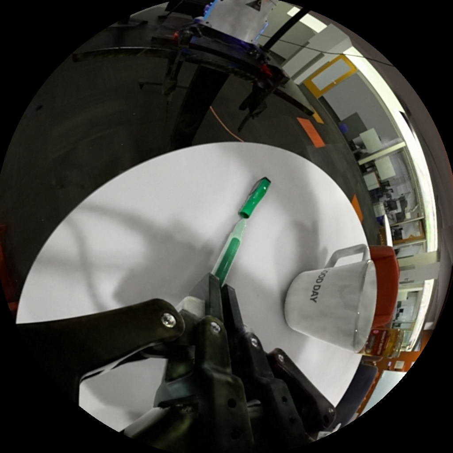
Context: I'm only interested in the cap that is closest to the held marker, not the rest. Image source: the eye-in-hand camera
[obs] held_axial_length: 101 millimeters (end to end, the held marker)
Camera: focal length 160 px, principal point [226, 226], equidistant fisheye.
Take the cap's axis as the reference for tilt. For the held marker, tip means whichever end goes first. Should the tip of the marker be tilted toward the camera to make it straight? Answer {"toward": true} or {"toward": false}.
{"toward": true}
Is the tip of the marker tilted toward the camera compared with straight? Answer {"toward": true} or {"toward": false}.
{"toward": false}
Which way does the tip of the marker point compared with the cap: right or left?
Left
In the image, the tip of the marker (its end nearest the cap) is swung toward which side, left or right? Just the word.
left
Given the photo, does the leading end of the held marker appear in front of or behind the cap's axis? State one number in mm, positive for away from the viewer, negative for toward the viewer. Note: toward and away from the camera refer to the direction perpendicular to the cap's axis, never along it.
-2.1
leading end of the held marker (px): [245, 215]
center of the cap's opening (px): [244, 215]
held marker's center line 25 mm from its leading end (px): [236, 236]
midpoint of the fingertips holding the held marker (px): [212, 289]
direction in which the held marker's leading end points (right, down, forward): [0.37, -0.70, 0.61]
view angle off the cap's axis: 59.7°
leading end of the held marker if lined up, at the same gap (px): [243, 215]
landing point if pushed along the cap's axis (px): [246, 214]
